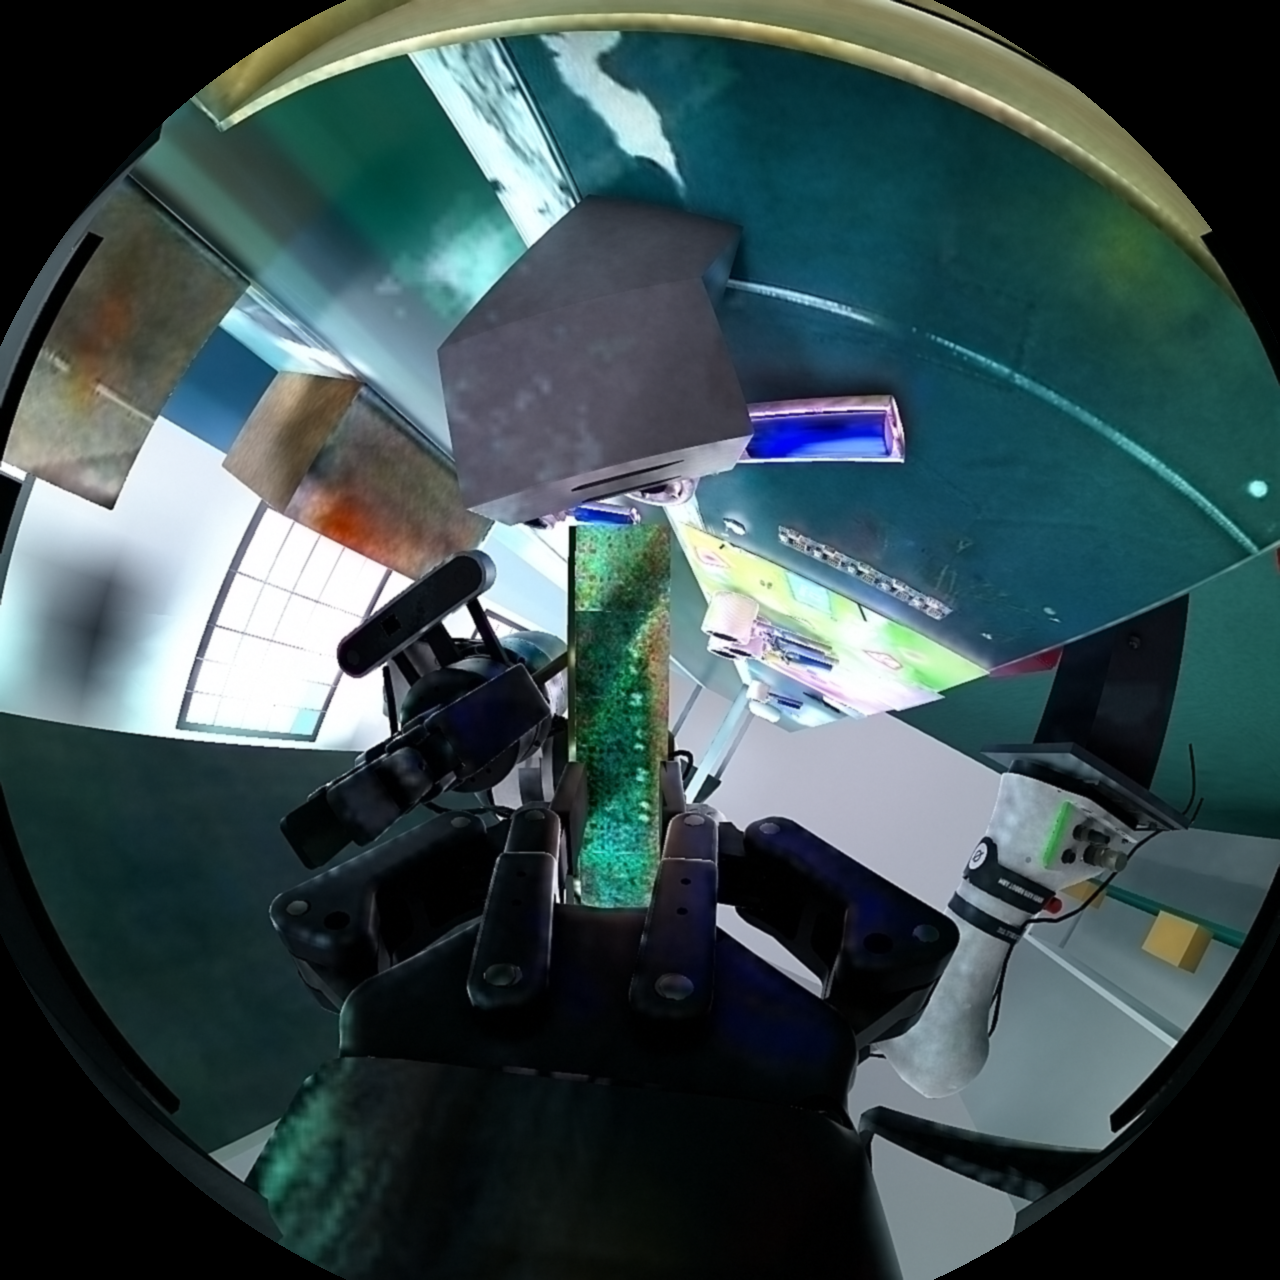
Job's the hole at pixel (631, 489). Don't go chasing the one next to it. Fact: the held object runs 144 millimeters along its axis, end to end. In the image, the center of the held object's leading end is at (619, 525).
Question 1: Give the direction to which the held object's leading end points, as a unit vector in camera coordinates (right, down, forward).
[0.01, -1.00, -0.05]

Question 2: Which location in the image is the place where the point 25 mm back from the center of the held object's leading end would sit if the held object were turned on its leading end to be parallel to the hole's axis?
(637, 598)

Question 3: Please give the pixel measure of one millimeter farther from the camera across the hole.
0.6

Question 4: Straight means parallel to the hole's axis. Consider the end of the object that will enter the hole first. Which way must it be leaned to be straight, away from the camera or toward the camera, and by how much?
Toward the camera, 3°

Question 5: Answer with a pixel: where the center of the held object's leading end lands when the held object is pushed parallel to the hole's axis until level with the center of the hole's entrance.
(611, 492)

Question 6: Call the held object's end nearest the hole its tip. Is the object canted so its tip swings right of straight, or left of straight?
Right

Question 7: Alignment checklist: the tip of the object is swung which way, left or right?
right

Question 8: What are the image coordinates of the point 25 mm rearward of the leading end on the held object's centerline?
(618, 600)

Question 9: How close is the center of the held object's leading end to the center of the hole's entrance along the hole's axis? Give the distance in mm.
11.4 mm
